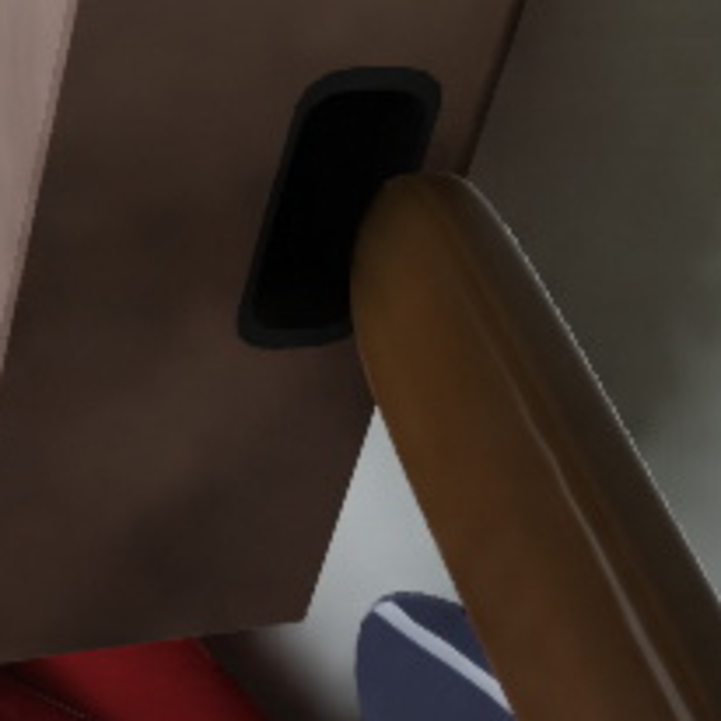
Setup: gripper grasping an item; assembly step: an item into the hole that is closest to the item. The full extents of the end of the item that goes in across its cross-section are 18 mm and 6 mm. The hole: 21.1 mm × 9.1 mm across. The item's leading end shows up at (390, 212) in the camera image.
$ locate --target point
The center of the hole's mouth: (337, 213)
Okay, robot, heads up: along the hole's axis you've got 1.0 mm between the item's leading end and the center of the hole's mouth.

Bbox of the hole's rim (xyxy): [251, 89, 425, 330]
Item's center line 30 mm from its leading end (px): (554, 553)
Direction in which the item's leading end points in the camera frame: [-0.40, -0.63, 0.67]
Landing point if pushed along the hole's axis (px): (385, 203)
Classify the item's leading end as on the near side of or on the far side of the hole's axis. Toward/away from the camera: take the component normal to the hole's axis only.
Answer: Far side
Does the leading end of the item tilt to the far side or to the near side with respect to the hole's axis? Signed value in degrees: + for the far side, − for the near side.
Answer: -3
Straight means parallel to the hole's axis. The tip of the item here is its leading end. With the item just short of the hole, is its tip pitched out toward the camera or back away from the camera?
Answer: Out toward the camera
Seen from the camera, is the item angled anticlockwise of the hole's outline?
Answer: Yes
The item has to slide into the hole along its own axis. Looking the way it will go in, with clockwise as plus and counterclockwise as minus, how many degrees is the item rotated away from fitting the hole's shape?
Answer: -2°
